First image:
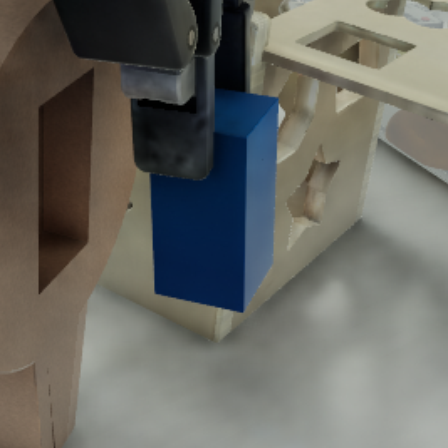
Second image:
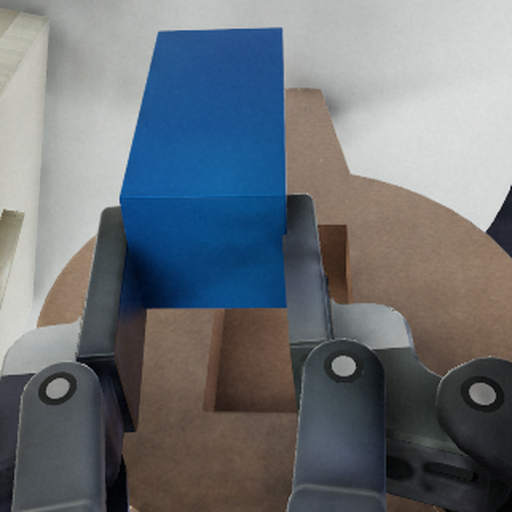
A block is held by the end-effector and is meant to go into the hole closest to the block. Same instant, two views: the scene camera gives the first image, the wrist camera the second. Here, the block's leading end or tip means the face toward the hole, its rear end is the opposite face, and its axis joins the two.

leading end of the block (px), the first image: (170, 189)
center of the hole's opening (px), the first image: (66, 182)
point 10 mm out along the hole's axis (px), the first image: (96, 190)
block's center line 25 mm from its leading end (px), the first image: (247, 204)
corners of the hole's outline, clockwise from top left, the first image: (38, 107), (94, 66), (88, 242), (38, 295)
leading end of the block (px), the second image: (221, 207)
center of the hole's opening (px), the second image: (283, 305)
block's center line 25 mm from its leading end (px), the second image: (213, 117)
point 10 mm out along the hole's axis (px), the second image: (282, 273)
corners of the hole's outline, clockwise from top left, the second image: (224, 225), (346, 224), (363, 414), (202, 411)
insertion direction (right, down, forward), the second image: [0.07, 0.86, 0.51]
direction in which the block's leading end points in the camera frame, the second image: [0.06, 0.80, 0.59]
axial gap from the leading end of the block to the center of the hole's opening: 28 mm
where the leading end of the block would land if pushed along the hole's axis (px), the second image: (229, 302)
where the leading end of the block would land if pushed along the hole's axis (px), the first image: (85, 167)
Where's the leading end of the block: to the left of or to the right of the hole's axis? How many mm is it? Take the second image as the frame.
left, 13 mm
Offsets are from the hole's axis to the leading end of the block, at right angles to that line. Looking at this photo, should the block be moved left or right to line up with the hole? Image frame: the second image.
It should be moved right.
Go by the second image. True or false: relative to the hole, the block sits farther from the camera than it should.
True
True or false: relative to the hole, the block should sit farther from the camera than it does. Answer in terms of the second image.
False
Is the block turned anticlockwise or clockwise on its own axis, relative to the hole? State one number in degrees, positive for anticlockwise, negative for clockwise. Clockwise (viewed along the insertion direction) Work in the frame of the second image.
1
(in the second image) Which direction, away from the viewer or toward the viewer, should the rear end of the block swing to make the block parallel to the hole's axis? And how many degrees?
away, 6°
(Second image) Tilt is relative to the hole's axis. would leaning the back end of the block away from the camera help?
yes
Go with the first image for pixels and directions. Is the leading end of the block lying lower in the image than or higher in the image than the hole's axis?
higher
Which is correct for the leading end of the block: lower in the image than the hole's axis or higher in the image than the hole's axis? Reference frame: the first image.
higher
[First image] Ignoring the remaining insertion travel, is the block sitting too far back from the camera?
Yes.
